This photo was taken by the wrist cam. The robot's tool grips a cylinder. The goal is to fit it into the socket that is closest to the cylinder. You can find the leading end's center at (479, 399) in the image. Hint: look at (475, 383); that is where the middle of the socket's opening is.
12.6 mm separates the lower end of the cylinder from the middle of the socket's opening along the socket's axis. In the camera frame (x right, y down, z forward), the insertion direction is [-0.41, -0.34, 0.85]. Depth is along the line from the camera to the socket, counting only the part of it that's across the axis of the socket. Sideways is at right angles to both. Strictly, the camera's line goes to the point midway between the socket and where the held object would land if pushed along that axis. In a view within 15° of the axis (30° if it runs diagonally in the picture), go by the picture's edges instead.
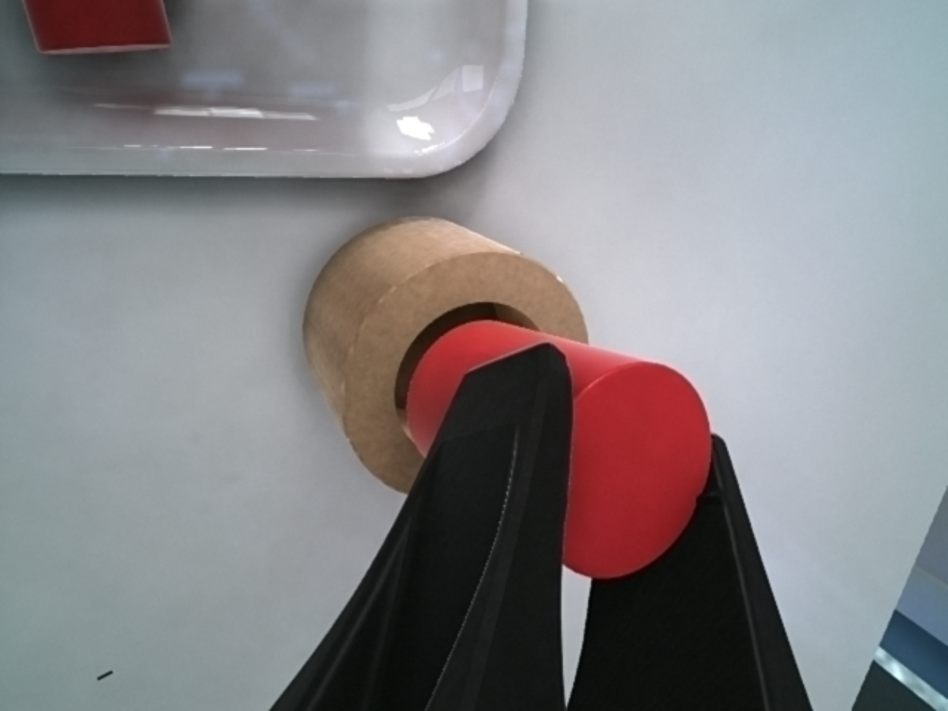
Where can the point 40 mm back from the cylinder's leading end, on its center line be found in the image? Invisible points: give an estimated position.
(595, 455)
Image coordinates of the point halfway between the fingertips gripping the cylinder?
(589, 424)
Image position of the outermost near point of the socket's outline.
(420, 331)
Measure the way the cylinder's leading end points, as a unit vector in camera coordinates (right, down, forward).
[-0.47, -0.18, 0.86]
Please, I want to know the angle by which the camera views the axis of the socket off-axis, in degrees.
34°
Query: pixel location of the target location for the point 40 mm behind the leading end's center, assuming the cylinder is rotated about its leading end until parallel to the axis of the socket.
(579, 494)
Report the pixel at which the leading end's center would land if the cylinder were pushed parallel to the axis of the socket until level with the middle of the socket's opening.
(457, 377)
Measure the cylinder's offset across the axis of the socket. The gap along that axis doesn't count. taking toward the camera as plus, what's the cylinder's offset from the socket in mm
+4.9 mm
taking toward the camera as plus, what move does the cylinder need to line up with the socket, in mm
-4.9 mm
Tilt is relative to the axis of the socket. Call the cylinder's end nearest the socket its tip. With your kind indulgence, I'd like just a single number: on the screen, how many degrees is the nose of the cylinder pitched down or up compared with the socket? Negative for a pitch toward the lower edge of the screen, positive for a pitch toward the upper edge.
-9°
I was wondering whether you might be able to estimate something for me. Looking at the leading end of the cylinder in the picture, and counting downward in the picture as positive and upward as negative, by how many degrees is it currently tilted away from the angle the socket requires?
+9°
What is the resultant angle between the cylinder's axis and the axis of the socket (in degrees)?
10°
